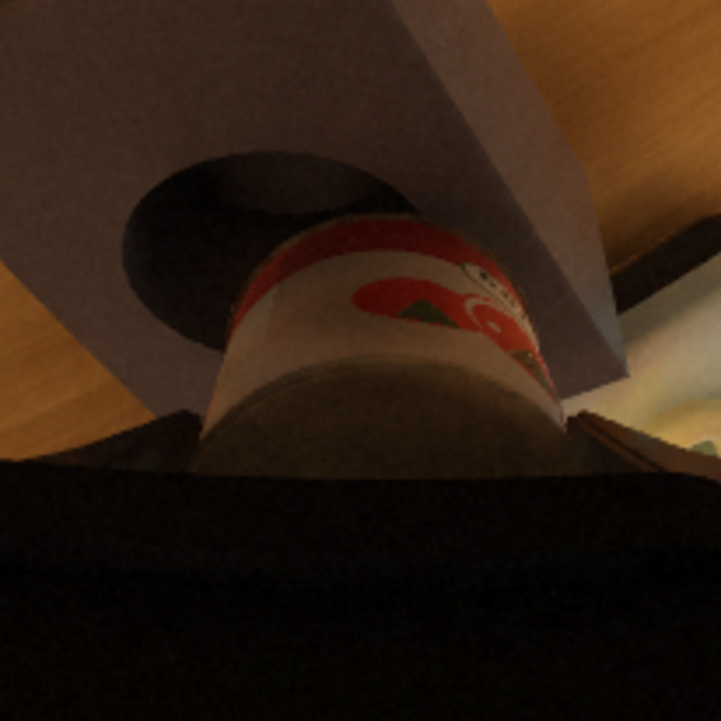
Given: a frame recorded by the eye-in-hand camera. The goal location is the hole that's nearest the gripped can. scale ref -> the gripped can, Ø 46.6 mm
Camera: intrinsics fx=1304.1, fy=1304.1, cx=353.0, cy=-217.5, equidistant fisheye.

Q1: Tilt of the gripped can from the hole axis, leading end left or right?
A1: Right
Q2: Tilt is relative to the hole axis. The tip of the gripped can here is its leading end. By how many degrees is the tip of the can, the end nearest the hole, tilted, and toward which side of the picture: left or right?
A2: 1.5° to the right
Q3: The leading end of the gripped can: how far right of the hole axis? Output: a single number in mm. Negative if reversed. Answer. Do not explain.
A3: 15.5
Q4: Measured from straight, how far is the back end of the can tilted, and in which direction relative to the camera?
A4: 29.6°, toward the camera
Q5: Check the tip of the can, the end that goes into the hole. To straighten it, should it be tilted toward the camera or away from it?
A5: Toward the camera
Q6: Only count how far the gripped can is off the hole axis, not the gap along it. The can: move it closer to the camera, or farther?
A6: Closer
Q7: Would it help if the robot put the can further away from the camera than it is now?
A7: No
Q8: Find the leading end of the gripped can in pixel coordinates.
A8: [380, 359]
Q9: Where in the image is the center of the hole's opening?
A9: [278, 265]
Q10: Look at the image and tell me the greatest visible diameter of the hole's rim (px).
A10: 314 px
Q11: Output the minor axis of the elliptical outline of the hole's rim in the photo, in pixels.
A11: 208 px
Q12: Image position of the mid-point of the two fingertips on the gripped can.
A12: [375, 442]
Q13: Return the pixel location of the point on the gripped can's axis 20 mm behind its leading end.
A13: [382, 414]
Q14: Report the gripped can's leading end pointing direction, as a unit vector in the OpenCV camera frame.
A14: [0.01, 0.06, 1.00]
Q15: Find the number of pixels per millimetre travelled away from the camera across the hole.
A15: 4.3
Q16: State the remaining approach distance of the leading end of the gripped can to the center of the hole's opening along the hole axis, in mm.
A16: 14.0 mm
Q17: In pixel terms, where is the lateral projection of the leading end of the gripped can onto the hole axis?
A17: [274, 334]
